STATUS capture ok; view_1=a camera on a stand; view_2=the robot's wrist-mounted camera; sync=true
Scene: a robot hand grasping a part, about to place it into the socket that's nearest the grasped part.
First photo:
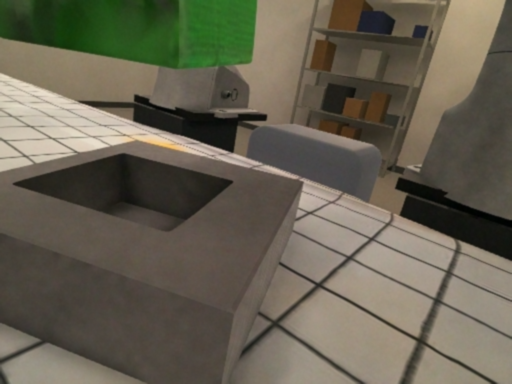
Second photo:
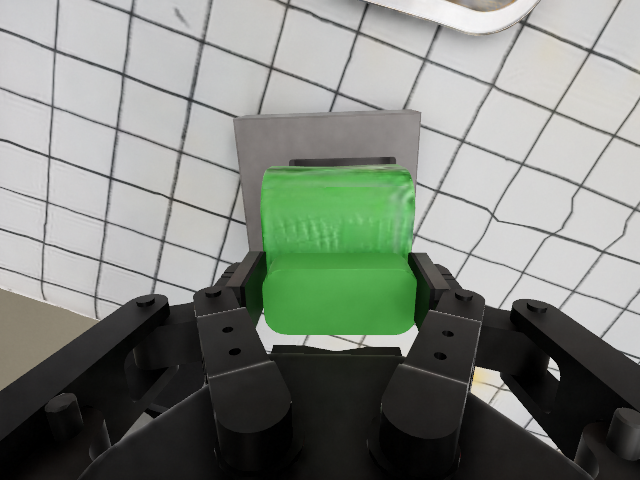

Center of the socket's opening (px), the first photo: (140, 182)
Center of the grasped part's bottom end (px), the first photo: (146, 53)
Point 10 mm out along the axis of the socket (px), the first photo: (142, 161)
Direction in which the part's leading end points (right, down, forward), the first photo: [-0.13, 0.90, 0.42]
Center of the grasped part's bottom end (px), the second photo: (334, 227)
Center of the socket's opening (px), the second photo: (342, 209)
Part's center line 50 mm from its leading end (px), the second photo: (335, 261)
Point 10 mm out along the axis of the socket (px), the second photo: (342, 214)
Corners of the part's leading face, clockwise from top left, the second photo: (269, 165), (400, 163), (394, 283), (276, 283)
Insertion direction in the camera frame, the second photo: [0.05, -0.39, 0.92]
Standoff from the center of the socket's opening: 54.7 mm
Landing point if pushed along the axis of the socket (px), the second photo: (335, 197)
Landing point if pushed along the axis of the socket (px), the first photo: (139, 189)
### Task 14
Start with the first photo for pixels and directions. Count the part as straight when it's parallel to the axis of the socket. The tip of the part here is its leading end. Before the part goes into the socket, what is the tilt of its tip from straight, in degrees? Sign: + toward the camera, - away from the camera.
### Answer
-4°
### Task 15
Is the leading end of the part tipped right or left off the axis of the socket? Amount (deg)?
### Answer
Right, 4°
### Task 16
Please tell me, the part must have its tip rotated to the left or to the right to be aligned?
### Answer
To the left.
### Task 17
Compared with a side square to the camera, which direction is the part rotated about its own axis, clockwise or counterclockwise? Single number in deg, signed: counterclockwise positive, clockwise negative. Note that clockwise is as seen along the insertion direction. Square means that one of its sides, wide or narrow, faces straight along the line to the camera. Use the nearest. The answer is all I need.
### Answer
-34
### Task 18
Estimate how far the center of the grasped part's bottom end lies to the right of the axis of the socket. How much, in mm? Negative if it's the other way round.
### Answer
-0.6
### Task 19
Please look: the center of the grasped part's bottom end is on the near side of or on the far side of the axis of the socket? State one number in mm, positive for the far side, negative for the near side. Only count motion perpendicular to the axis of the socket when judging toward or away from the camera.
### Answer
-9.3
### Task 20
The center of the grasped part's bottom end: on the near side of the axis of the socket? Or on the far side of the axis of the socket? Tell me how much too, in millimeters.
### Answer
Near side, 9.3 mm
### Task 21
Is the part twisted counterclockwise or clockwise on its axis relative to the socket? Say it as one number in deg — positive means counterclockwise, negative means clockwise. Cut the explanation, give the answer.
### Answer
-1
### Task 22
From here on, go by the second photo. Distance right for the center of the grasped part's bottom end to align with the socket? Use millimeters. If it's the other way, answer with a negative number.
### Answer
+4.7
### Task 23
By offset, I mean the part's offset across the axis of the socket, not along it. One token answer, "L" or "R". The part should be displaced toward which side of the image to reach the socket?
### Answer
R
